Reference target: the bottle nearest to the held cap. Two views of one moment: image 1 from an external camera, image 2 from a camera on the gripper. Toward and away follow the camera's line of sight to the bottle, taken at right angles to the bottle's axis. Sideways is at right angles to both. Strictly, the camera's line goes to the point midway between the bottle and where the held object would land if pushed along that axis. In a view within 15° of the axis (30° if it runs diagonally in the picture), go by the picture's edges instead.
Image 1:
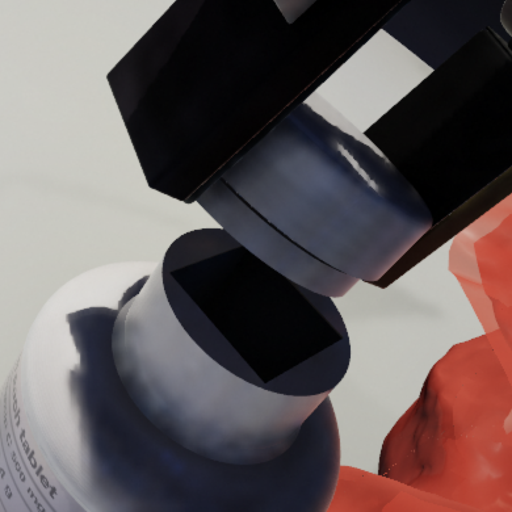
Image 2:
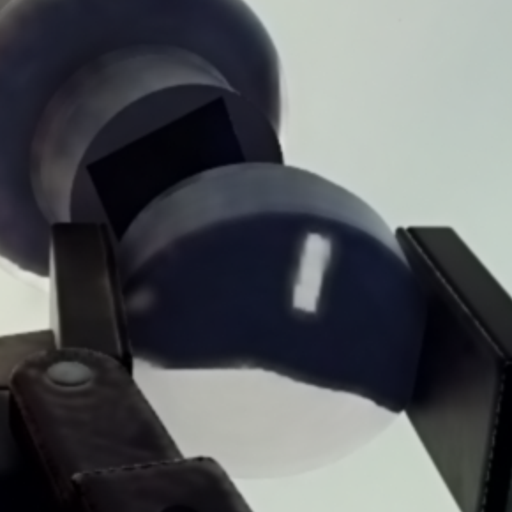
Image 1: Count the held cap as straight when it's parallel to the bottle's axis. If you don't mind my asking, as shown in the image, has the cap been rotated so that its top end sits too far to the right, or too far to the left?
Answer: Its top end sits 7° too far to the right.
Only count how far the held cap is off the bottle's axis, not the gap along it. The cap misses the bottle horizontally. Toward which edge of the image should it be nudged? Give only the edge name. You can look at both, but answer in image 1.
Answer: right
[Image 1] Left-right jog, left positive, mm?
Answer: -9.3 mm
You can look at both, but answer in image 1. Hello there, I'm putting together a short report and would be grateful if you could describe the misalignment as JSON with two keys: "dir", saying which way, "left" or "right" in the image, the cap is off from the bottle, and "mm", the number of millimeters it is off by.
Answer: {"dir": "left", "mm": 9.3}
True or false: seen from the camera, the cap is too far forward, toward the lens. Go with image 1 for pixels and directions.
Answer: False
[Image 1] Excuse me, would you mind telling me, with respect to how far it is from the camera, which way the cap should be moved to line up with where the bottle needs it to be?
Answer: Nearer the camera
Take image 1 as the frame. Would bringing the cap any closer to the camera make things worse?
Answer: No
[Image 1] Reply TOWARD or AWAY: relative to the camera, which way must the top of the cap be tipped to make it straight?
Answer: TOWARD
